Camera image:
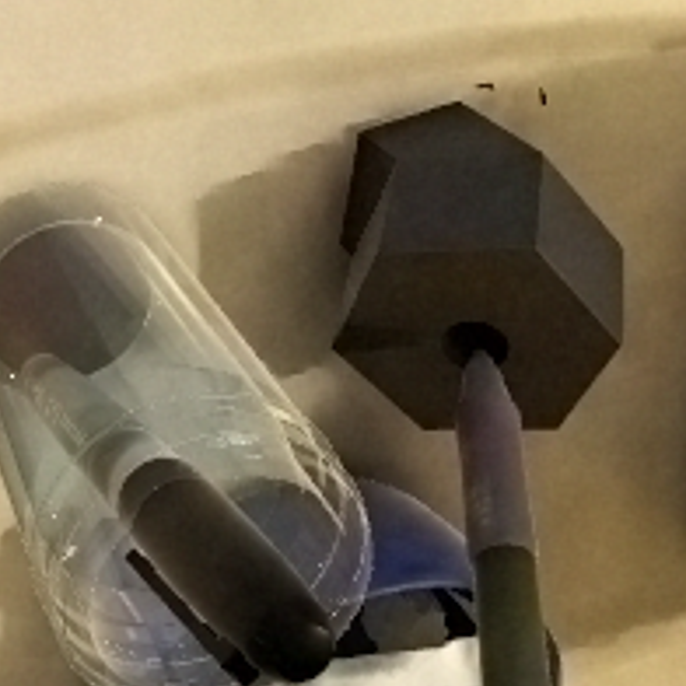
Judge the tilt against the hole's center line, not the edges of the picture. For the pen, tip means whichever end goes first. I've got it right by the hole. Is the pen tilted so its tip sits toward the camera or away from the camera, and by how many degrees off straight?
Tip away from the camera, 3°

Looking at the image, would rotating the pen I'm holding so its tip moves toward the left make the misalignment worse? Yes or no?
Yes

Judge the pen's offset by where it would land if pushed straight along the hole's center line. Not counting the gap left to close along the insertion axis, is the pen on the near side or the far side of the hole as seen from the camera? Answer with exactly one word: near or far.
near
